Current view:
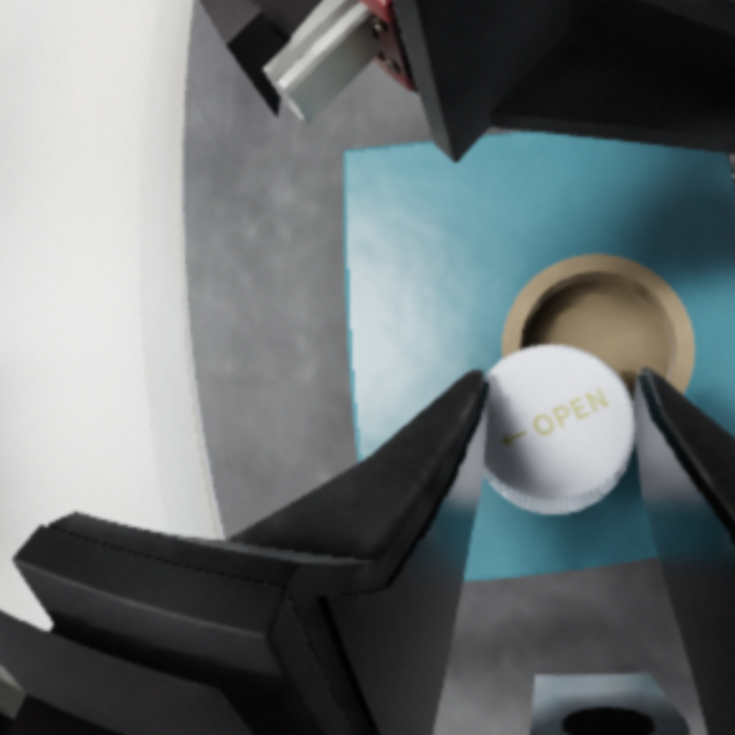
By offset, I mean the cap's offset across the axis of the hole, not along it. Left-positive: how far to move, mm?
-9.5 mm

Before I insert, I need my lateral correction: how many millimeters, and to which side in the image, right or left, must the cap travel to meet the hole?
9.5 mm, right

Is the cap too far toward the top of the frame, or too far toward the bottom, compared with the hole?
Too far toward the bottom

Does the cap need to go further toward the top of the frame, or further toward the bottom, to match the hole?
Further toward the top

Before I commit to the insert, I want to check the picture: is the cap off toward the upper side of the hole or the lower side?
It's off toward the lower side in the picture.

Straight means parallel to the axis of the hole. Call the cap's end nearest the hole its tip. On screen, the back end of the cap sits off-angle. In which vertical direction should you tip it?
Down
